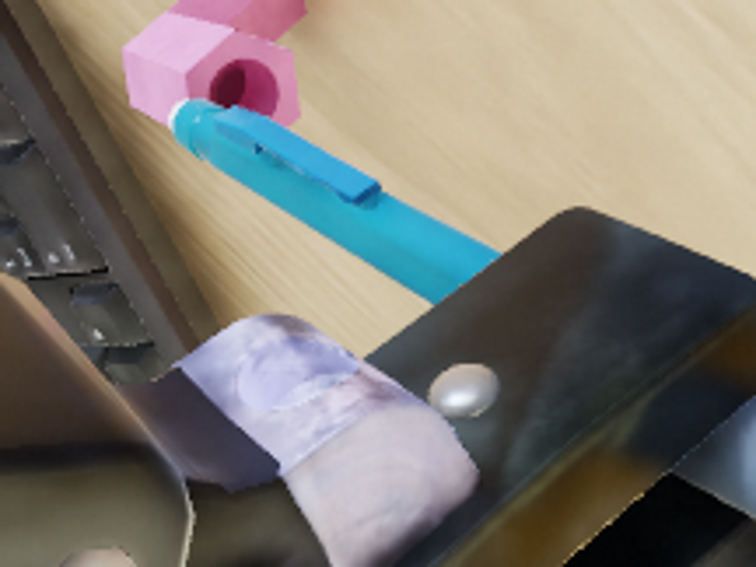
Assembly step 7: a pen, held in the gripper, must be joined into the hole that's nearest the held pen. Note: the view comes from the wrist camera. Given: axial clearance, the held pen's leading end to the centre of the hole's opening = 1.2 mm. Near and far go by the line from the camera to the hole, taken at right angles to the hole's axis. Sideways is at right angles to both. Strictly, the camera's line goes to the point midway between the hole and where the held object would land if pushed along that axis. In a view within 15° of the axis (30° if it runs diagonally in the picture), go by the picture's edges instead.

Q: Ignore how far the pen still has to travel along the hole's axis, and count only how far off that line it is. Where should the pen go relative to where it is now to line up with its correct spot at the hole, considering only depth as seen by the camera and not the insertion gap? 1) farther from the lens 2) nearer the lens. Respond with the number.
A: 1
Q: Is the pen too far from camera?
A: No
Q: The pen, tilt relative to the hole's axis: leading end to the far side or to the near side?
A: near side
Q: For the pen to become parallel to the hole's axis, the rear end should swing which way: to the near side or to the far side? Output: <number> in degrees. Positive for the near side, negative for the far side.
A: 7
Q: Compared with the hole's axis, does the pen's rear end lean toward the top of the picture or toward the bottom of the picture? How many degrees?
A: down, 2°
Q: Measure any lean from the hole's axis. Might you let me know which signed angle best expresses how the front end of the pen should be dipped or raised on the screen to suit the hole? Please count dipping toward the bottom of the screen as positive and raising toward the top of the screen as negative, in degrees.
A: +2°
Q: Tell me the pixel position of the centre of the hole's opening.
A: (244, 95)
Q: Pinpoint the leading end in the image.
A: (186, 118)
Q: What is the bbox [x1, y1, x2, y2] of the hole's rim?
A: [208, 58, 278, 132]
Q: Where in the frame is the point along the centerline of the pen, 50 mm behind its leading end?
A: (355, 215)
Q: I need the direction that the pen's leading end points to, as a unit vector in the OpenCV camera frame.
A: [-0.43, -0.23, 0.87]
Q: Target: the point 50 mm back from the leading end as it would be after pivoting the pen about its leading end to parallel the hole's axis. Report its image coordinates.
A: (316, 184)
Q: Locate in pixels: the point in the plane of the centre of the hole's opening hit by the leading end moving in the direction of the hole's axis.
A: (184, 117)
